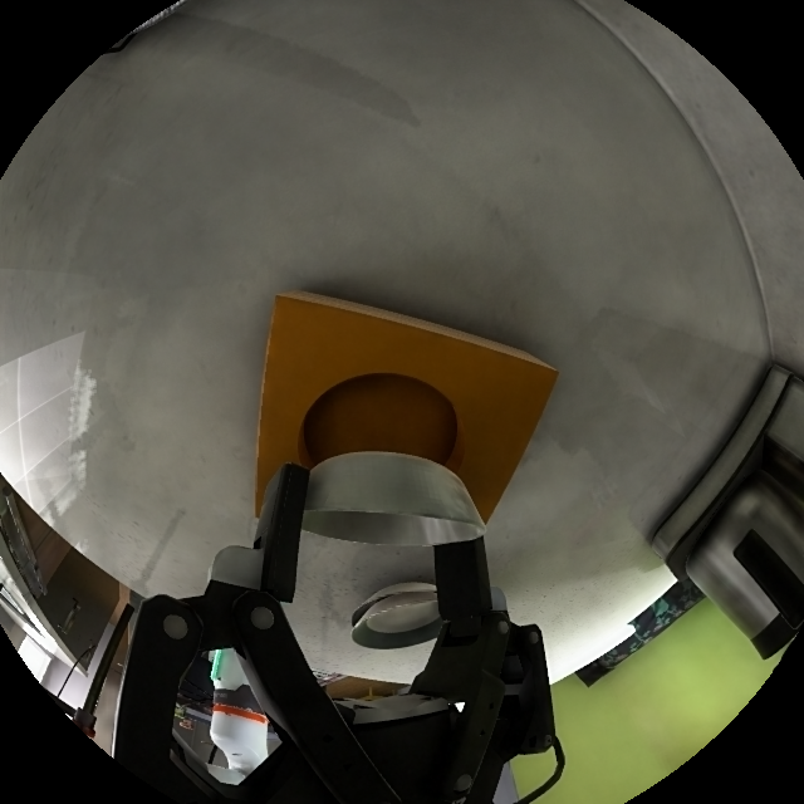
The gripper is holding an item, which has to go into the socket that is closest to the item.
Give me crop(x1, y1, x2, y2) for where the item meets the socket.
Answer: crop(290, 300, 570, 580)
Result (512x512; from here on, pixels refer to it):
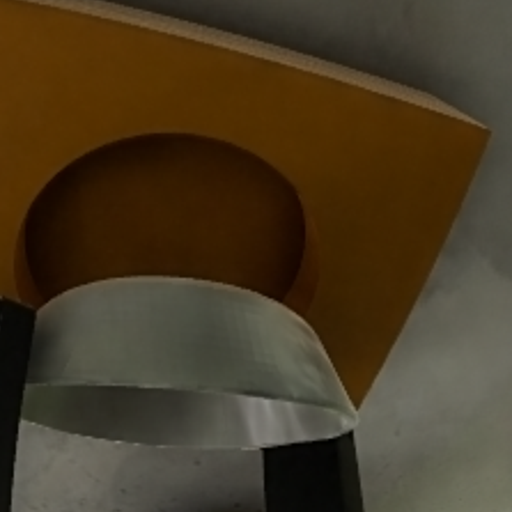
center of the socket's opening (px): (168, 280)
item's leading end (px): (176, 316)
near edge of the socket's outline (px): (155, 130)
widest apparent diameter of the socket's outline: 307 px
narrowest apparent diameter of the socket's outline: 258 px
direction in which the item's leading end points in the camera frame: [0.05, -0.84, 0.55]
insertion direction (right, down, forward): [-0.10, -0.39, 0.92]
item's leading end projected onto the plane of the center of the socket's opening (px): (173, 280)
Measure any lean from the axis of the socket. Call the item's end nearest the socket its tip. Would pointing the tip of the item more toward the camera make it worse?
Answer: Yes
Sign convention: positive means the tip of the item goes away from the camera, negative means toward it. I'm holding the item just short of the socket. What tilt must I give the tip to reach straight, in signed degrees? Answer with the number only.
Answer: 33.8
